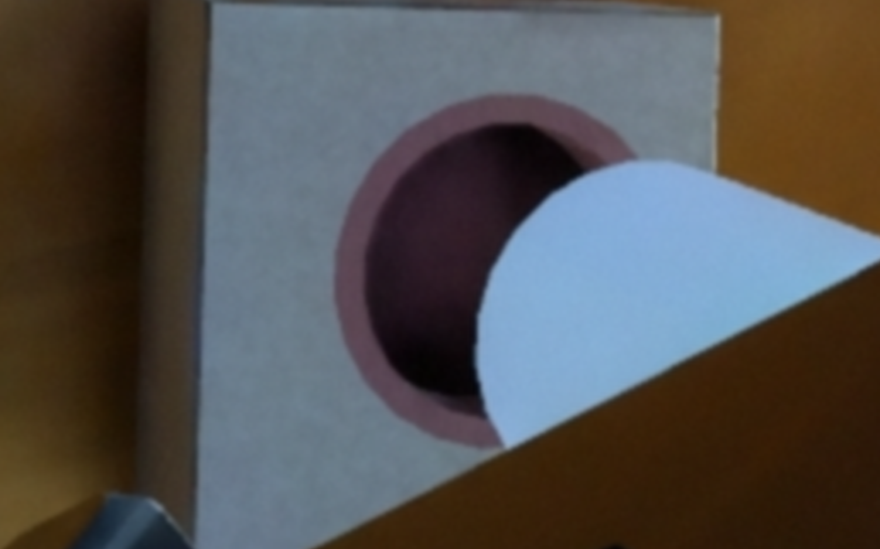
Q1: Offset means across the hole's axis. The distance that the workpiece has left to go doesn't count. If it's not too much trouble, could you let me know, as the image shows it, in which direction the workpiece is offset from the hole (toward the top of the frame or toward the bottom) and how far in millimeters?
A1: Toward the top of the frame, 2.2 mm
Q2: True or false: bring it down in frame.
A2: True
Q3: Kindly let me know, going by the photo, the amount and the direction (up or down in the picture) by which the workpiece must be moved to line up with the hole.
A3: Down, 2.2 mm
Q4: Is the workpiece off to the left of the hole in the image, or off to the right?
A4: It's off to the left.
